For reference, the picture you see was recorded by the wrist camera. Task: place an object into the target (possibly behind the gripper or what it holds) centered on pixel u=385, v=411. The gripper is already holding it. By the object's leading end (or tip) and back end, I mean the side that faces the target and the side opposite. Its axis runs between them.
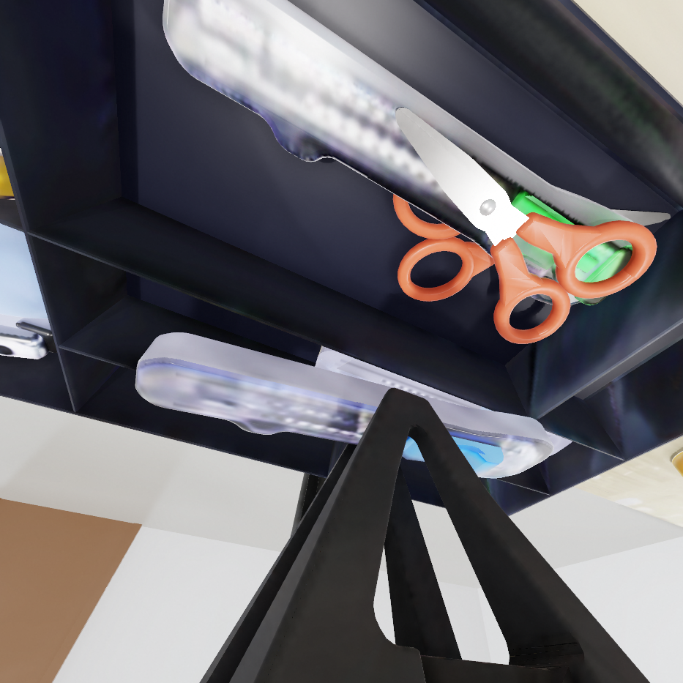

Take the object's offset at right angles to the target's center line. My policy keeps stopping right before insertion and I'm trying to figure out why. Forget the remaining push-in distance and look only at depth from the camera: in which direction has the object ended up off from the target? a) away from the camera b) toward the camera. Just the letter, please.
b

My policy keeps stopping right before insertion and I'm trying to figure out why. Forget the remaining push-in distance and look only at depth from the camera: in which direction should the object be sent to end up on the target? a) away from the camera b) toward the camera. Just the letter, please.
a

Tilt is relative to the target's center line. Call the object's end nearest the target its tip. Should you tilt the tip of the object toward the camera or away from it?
away

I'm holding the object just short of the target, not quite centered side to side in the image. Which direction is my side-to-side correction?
Rightward.

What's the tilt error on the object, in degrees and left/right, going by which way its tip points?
5° left

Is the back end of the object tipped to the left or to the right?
right
